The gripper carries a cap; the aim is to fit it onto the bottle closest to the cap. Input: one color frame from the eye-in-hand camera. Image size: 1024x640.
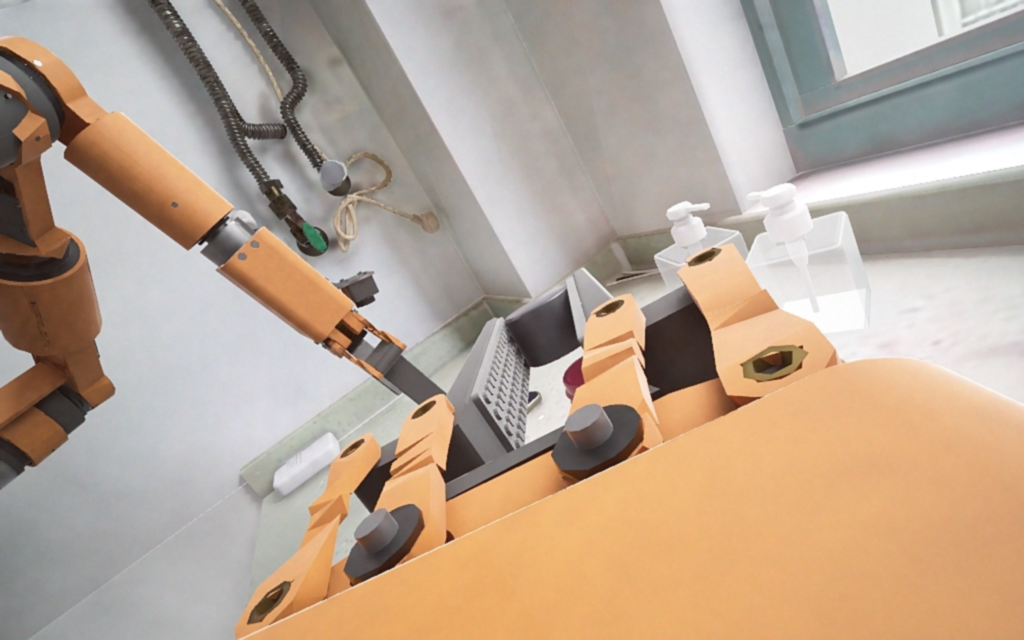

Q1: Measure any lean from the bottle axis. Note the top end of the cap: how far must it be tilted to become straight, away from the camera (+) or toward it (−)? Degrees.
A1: -11°

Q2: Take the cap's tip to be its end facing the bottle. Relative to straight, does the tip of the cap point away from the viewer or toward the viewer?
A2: toward

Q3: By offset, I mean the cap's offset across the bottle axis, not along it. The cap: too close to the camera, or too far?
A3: Too far

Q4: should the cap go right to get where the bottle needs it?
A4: yes
